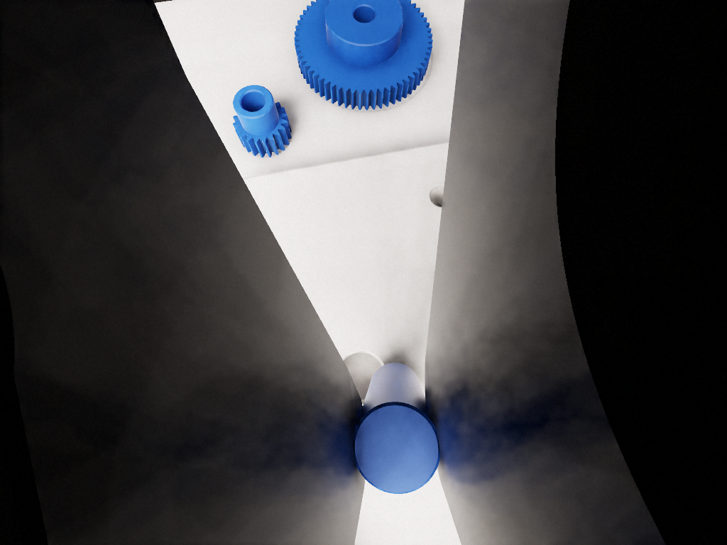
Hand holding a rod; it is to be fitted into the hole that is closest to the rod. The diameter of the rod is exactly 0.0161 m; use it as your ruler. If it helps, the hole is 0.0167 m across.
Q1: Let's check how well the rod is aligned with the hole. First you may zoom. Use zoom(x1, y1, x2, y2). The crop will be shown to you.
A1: zoom(290, 290, 490, 490)
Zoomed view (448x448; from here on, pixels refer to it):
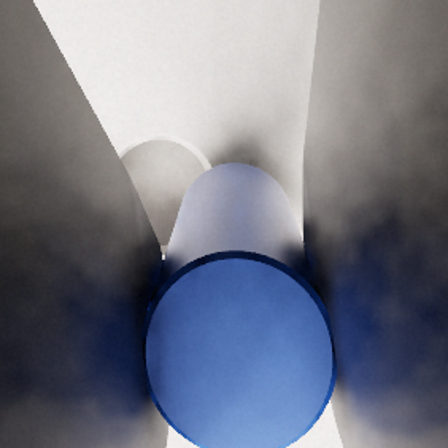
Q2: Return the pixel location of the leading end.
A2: (235, 219)
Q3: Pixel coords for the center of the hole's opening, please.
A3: (160, 194)
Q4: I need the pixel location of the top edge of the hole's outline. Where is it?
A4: (160, 135)
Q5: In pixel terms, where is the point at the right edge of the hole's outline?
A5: (217, 194)
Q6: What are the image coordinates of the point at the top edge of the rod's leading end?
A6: (234, 162)
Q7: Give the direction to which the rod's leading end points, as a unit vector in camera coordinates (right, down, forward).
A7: [0.08, 0.10, 0.99]
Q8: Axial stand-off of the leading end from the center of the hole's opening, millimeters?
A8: Can't tell exactly when looking along the axis: roughly 0 to 14 mm. A look from the side would help.
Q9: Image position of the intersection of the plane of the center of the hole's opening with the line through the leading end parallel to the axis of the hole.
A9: (233, 218)
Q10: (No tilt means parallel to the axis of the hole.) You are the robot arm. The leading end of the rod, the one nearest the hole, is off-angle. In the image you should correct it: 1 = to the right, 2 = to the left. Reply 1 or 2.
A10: 2
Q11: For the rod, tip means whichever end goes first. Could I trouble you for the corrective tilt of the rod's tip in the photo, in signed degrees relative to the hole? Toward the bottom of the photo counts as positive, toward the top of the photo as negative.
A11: +9°
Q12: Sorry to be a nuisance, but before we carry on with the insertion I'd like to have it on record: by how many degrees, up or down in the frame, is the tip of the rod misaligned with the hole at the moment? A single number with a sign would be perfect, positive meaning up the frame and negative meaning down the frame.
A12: +9°
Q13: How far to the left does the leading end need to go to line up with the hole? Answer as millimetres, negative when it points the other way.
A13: +11
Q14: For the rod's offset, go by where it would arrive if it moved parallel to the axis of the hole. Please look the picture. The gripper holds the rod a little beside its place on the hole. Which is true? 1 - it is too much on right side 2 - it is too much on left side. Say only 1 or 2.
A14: 1
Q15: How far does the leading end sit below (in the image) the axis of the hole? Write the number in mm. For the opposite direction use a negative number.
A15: +3
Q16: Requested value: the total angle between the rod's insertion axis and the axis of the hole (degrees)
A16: 11°
